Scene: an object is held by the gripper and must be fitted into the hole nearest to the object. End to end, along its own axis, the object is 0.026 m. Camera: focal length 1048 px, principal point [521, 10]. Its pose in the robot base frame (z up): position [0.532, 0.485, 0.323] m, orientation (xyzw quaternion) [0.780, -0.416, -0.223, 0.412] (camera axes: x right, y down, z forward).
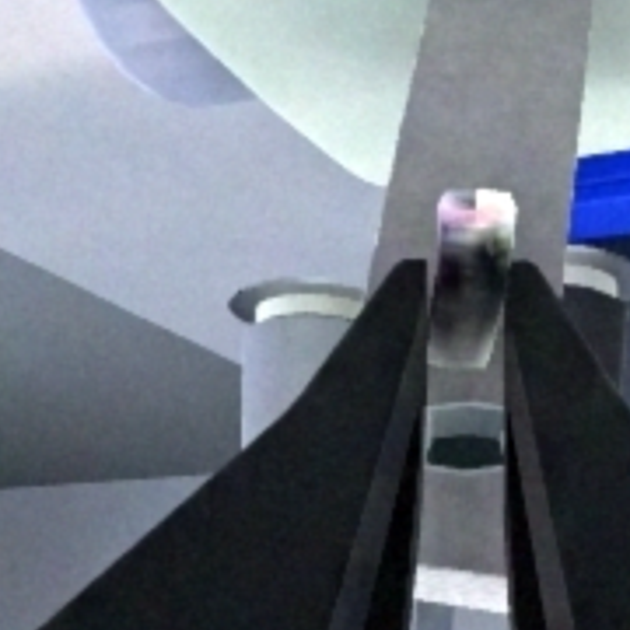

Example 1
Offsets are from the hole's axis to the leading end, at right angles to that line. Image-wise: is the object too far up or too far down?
Too far up
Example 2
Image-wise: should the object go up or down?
Down
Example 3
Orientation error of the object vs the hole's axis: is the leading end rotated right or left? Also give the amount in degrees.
left, 3°
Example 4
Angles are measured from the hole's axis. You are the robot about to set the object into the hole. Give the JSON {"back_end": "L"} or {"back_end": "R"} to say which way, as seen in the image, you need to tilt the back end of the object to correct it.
{"back_end": "L"}
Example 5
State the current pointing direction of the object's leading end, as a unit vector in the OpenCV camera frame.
[-0.11, 0.74, 0.66]
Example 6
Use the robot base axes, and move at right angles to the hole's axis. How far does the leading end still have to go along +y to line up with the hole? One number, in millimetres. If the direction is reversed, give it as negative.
-1.6
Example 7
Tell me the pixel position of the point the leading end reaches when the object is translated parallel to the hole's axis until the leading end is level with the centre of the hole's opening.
[455, 386]
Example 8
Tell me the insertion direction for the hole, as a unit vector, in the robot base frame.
[-0.87, -0.50, 0.00]
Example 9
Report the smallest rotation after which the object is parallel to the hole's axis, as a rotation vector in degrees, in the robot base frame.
[7, -12, 3]
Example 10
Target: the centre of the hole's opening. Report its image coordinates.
[467, 437]
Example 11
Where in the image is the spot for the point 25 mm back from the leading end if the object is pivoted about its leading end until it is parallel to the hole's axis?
[462, 272]
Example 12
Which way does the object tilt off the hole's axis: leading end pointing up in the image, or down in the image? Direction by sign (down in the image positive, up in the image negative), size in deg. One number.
14
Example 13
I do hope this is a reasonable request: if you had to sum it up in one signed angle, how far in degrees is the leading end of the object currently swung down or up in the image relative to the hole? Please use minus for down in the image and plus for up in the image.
-14°
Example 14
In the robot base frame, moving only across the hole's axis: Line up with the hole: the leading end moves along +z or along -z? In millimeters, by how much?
+z, 6.0 mm
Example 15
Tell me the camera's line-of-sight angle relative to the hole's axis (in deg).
12°
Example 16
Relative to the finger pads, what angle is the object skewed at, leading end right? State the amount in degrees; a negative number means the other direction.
-4
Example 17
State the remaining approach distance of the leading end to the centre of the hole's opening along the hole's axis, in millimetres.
Hard to tell from nearly end-on: roughly 5 to 19 mm. A side view would help.
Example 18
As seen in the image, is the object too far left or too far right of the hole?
Too far left
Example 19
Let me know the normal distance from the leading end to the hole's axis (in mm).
6.2 mm
